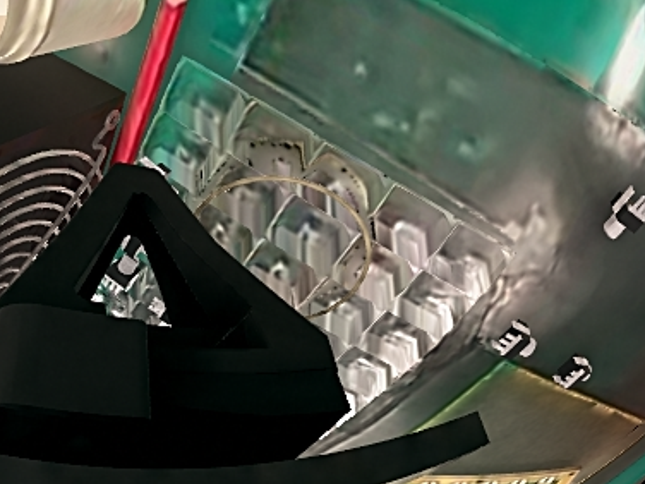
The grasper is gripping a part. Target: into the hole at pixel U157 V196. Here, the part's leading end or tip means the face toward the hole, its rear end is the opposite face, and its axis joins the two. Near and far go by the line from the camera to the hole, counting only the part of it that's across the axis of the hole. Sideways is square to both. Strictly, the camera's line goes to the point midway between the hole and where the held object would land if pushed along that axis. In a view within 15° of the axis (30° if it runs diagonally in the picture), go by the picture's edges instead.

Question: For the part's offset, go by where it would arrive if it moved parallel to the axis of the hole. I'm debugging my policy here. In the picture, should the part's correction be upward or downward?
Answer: Downward

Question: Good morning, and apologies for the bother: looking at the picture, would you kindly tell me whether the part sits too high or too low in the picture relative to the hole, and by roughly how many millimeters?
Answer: Too high, by 4.1 mm

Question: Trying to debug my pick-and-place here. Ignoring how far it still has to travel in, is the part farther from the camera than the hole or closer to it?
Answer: Closer

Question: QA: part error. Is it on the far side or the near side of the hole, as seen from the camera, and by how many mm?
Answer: Near side, 9.4 mm

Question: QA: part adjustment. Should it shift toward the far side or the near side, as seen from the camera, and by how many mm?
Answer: Far side, 9.4 mm

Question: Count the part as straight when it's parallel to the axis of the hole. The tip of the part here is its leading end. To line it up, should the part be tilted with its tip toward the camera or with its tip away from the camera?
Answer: Tilt it 7° with its tip away from the camera.
